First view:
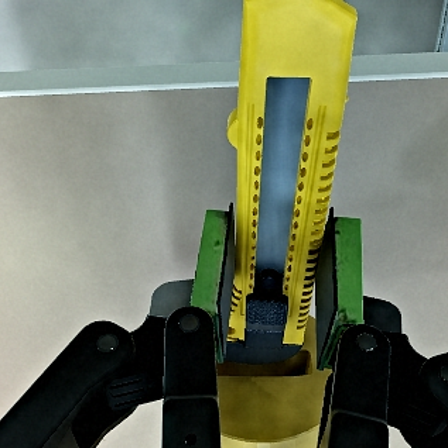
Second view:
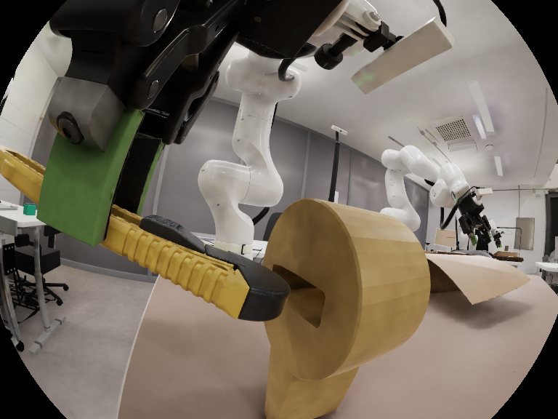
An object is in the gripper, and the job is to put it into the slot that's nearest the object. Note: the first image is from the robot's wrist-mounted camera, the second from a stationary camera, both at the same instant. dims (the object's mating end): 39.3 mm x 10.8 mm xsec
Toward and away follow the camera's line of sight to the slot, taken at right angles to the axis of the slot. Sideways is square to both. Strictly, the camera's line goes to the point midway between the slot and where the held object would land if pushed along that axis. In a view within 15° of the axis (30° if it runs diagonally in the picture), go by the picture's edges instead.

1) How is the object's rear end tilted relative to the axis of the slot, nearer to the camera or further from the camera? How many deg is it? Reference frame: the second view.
Nearer, 5°
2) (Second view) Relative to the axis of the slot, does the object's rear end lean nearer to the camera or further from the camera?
Nearer
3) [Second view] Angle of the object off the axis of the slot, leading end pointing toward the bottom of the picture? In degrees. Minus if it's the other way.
+13
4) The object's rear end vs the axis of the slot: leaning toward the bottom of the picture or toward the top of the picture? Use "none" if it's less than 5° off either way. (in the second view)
Up
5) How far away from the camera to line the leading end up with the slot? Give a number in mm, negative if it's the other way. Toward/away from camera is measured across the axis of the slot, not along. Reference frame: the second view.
+4.1
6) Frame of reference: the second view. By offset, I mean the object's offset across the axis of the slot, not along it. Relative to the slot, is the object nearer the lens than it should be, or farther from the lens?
Nearer
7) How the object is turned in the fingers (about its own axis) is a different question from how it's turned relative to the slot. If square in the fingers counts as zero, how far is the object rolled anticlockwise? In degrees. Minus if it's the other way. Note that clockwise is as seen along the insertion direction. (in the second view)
+2
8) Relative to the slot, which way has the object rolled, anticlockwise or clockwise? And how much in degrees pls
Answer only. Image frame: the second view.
Clockwise, 4°
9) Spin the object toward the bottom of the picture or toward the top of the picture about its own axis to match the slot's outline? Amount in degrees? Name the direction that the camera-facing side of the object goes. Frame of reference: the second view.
Up, 4°
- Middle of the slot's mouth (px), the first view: (259, 362)
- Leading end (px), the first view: (249, 354)
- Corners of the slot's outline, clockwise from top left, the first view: (206, 350), (309, 349), (313, 376), (206, 377)
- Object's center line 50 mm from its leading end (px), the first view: (251, 284)
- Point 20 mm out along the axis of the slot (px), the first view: (260, 329)
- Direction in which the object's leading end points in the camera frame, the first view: [0.03, 0.60, 0.80]
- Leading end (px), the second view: (280, 290)
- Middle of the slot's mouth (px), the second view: (291, 290)
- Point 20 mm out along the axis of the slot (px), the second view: (241, 290)
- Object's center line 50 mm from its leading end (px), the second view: (140, 242)
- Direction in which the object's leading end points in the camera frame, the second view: [0.85, 0.38, 0.36]
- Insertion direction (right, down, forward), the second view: [0.91, 0.15, 0.39]
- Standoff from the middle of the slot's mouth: 6.6 mm
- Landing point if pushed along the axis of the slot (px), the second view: (296, 290)
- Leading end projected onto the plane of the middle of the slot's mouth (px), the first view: (249, 365)
